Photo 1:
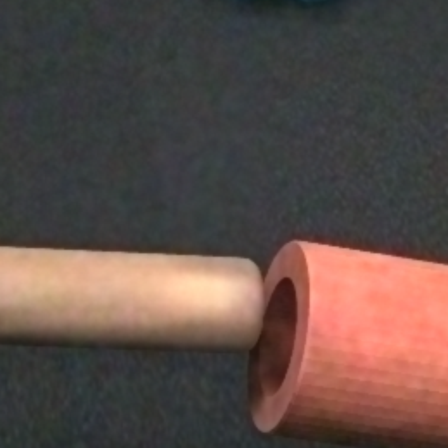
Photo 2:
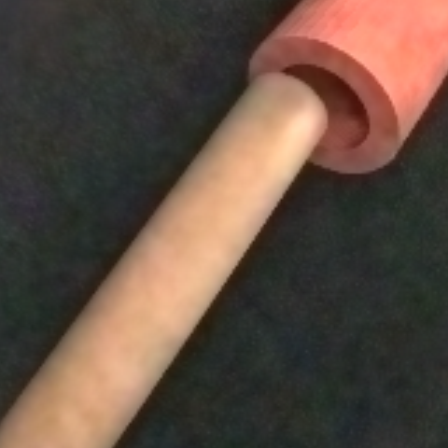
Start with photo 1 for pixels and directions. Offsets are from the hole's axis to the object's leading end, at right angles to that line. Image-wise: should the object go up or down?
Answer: Down
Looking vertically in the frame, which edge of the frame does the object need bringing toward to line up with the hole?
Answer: The bottom edge
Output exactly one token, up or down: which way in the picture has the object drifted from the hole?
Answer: up
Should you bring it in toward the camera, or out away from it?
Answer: In toward the camera
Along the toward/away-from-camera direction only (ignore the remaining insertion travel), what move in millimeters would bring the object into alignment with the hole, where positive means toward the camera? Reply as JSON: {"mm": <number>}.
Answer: {"mm": 2.8}
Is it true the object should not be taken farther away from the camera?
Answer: Yes
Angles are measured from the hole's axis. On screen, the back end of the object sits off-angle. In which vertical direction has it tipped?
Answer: Down
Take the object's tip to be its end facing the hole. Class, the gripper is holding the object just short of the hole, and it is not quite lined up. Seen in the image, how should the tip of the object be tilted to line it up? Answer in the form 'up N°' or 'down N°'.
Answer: down 7°
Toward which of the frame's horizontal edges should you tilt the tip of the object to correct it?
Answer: Toward the bottom edge
